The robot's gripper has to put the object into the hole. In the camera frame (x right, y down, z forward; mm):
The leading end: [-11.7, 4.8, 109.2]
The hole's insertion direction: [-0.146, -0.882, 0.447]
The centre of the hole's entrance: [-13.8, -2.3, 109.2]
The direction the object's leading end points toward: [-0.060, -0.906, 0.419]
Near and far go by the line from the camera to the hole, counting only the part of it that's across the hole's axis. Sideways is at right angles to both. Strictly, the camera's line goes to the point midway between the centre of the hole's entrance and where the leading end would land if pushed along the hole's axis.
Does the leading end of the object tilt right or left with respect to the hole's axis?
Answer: right

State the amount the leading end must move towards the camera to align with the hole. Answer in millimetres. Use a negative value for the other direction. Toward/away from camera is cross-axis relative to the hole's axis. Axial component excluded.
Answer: 3

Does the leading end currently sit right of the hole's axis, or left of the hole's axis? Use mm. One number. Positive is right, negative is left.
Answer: 1

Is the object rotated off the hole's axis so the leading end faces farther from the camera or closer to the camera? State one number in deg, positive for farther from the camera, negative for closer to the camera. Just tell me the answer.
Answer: -2
